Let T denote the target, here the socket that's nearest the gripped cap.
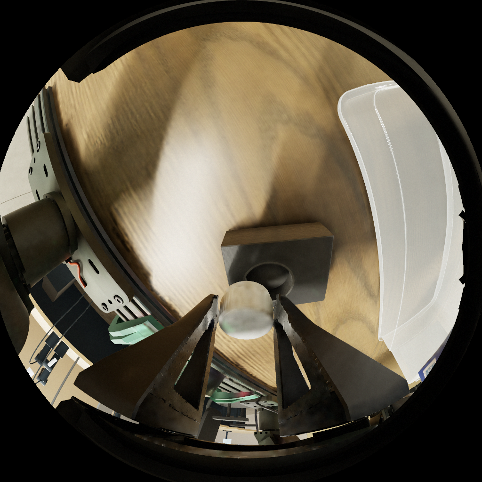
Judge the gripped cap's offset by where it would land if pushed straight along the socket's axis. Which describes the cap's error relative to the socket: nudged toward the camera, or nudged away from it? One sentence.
It's nudged away from the camera.
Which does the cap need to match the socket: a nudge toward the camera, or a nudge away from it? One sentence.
It needs a nudge toward the camera.
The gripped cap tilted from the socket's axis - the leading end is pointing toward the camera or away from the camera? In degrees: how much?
away, 1 degree
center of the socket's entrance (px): (268, 283)
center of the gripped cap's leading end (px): (246, 299)
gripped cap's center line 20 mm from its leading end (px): (246, 323)
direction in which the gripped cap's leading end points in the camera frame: [0.04, -0.39, 0.92]
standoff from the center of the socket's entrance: 10 mm
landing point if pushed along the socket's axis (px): (247, 288)
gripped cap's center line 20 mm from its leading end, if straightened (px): (245, 324)
